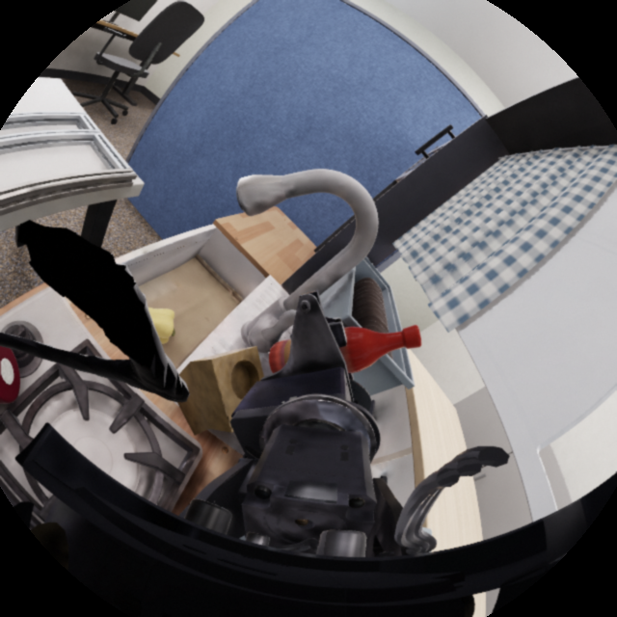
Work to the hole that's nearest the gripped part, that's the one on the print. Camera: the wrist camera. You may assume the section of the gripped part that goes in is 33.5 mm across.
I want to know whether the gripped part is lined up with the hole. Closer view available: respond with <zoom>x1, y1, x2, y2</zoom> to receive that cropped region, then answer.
<zoom>210, 260, 440, 490</zoom>
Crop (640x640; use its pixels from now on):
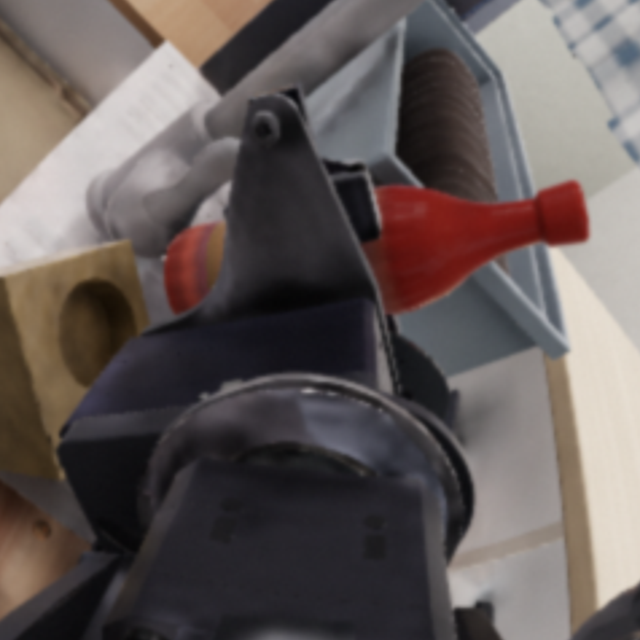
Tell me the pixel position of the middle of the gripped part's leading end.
(186, 284)
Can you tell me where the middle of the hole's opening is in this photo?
(100, 335)
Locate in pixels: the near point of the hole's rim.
(58, 339)
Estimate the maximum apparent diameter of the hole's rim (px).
114
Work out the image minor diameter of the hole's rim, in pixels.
78
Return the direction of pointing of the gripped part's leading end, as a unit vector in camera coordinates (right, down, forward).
[-0.90, 0.22, 0.36]
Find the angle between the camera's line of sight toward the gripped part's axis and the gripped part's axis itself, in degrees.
59
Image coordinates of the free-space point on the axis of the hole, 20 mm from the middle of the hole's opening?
(152, 332)
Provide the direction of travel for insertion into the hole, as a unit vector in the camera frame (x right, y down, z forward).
[-0.87, 0.21, 0.44]
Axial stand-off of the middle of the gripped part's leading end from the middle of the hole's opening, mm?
22.1 mm
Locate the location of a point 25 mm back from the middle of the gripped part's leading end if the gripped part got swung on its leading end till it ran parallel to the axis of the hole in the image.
(258, 275)
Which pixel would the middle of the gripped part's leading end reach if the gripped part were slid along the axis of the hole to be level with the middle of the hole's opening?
(130, 290)
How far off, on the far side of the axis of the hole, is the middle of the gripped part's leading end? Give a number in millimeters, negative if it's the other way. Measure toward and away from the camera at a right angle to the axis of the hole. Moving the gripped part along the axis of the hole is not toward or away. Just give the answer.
15.8
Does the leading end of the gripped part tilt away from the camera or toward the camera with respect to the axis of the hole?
Toward
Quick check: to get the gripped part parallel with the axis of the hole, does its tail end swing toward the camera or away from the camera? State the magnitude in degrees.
5° toward
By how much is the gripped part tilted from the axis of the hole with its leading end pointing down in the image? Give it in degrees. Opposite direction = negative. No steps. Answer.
2
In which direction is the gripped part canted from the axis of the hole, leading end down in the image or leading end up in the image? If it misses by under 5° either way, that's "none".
none
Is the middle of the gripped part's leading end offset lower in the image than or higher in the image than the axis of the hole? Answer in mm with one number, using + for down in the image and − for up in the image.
-13.1
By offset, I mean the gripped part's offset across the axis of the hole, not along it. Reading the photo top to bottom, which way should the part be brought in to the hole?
Toward the bottom
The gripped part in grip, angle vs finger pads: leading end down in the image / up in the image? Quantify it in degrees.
1° down
